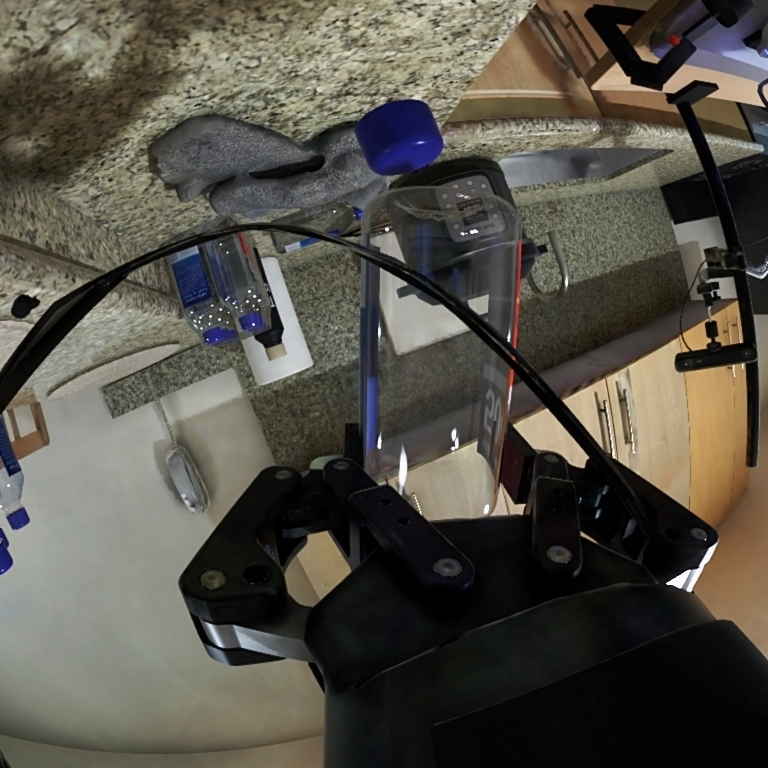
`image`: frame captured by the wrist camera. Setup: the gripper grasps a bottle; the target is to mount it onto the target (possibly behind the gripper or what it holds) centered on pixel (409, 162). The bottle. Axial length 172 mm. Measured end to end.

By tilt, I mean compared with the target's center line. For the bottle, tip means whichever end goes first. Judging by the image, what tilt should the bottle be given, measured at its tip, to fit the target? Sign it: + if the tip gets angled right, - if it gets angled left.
-21°

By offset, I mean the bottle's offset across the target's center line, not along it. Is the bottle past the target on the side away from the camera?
Yes

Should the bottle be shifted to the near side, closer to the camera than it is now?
Yes

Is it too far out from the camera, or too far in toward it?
Too far out from the camera, 14 mm.

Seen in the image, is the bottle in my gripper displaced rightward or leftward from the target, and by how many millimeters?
Rightward, 6 mm

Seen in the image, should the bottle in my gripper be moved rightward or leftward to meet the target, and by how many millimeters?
Leftward, 6 mm
